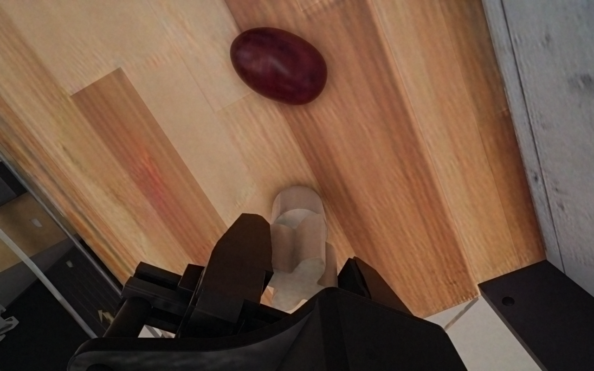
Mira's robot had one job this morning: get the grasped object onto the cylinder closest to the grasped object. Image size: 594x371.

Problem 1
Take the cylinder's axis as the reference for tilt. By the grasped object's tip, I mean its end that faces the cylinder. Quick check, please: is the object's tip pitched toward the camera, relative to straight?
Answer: Yes
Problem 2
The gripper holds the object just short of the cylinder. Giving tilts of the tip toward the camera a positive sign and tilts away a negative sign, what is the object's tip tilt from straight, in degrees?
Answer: +11°
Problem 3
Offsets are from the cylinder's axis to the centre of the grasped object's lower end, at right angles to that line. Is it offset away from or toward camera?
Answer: Toward
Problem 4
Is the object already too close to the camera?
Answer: Yes
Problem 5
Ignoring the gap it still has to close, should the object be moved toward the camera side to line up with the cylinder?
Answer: No
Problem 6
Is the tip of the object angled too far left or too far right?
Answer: Too far right
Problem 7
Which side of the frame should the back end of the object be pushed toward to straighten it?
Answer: Right
